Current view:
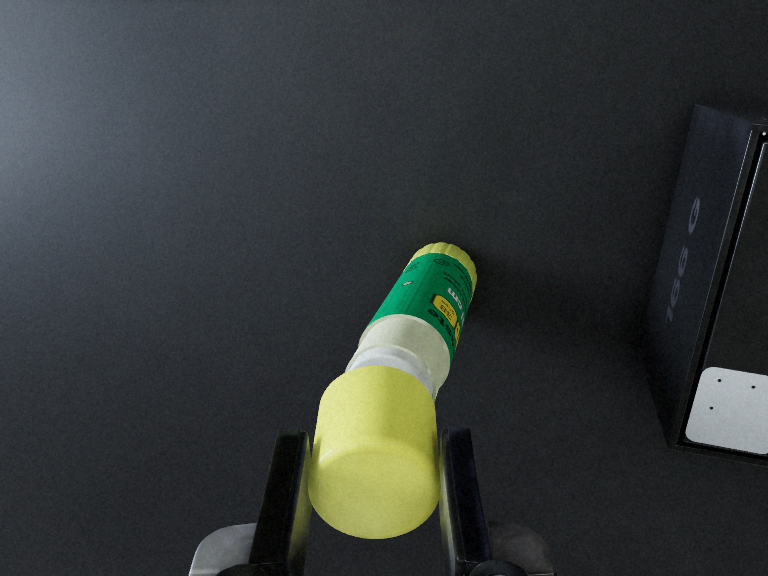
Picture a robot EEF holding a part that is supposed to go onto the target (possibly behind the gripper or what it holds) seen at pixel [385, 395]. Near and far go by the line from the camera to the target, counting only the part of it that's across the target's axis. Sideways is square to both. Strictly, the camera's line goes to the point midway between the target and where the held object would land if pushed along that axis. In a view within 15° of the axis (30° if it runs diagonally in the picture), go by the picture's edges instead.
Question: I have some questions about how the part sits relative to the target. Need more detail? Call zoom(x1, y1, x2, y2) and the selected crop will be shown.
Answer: zoom(270, 310, 510, 550)
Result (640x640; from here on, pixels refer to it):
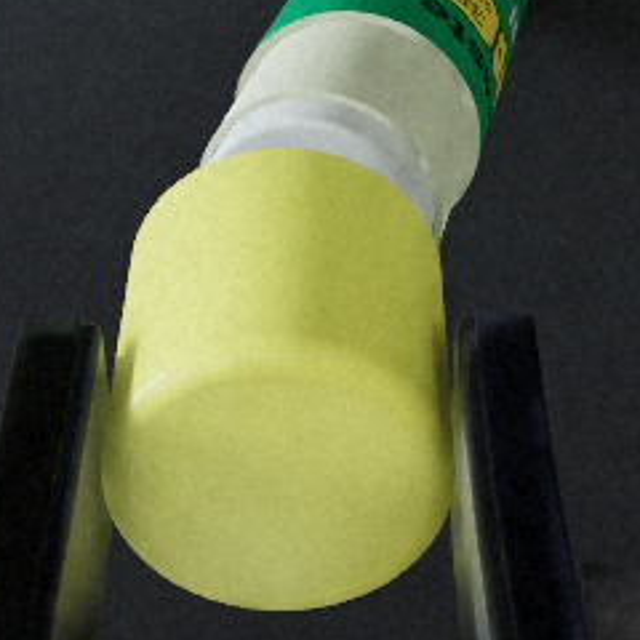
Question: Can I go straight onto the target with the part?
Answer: No. Swing the part's back end 14° left and 3° closer to the camera, pivoting on its leading end. Then slide it straight on.
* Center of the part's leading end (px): (285, 276)
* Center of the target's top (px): (307, 228)
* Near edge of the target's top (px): (353, 132)
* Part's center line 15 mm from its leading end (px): (281, 378)
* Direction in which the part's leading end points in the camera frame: [0.02, -0.46, 0.89]
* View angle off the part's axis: 38°
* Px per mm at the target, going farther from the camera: 8.3
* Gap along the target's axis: 9.9 mm
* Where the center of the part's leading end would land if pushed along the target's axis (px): (308, 229)
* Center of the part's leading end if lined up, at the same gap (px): (285, 275)
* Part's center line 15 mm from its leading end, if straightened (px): (247, 357)
